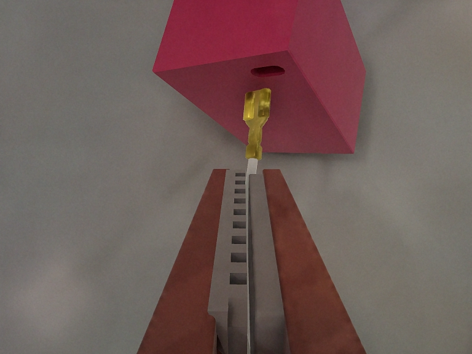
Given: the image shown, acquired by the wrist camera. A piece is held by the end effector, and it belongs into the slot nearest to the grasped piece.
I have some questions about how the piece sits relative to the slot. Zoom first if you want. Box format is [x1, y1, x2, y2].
[180, 40, 340, 200]
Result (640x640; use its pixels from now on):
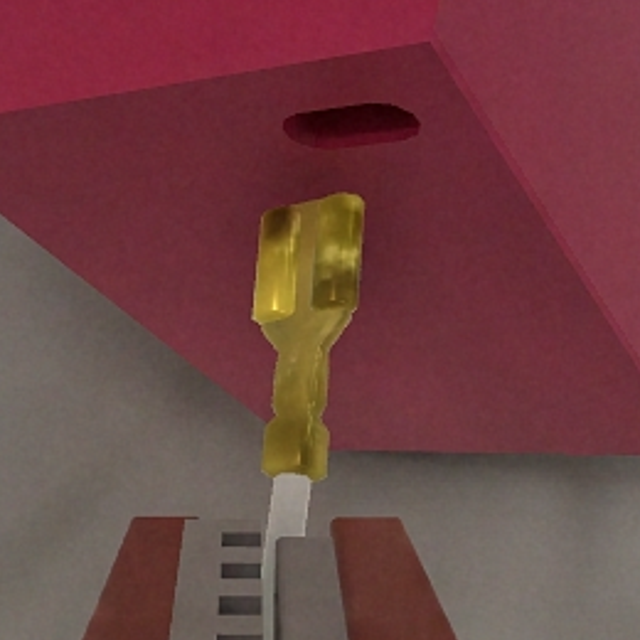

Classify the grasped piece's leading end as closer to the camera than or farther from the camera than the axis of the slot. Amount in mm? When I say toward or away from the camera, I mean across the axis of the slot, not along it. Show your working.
Leading end at (312, 200), slot at (350, 127)
Gap along the axis ≈ 1.6 mm
Pushed straight in, it lands at (317, 178)
Its miss has a component of 57.1 px farther from the camera
Scale that way ≈ 8.56 px/mm
Offset = 57.1 / 8.56 = 6.7 mm
Answer: 6.7 mm farther

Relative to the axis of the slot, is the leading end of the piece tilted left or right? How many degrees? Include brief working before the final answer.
Leading end at (312, 200)
20 mm back along its center line: (302, 503)
If it were straight, that would be at (245, 497)
The difference has a component of 57.2 px right
At about 16.7 px/mm, that's 57.2 / 16.7 = 3.4 mm
Its back end leans asin(3.4 / 20) = 10° that way, so its leading end points left
Answer: 10° left

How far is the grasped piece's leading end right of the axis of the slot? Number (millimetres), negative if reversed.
-1.3

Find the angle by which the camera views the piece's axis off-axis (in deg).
61

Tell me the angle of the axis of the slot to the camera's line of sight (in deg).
59

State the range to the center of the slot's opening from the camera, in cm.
8.3 cm

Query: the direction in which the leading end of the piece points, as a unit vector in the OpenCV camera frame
[0.05, -0.97, 0.24]
